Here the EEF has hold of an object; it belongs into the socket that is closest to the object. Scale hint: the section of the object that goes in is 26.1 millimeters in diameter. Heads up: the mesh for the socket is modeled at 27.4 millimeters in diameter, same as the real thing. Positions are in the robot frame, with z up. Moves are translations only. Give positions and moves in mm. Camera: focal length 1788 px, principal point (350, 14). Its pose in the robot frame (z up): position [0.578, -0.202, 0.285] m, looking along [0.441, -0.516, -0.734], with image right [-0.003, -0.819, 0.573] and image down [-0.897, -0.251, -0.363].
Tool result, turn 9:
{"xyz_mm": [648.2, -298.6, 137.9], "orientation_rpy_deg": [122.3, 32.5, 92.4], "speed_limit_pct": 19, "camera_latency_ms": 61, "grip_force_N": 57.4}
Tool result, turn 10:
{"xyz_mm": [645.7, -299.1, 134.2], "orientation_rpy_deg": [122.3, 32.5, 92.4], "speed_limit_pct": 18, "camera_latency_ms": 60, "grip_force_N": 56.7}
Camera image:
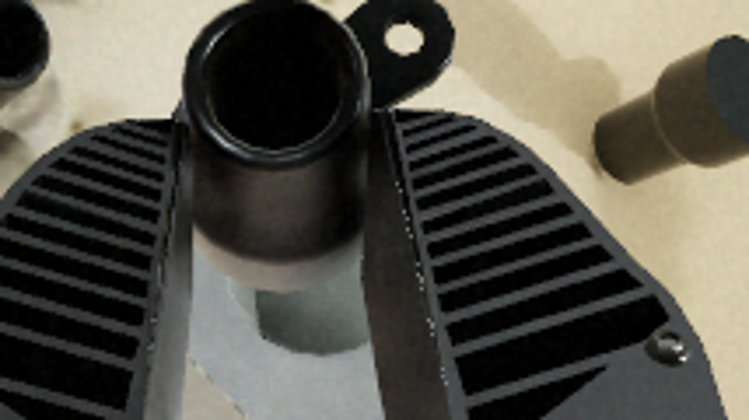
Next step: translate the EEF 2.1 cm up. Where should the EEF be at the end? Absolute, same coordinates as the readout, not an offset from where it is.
[645.7, -299.1, 155.2]
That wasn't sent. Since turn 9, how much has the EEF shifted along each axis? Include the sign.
[-2.5, -0.5, -3.7]
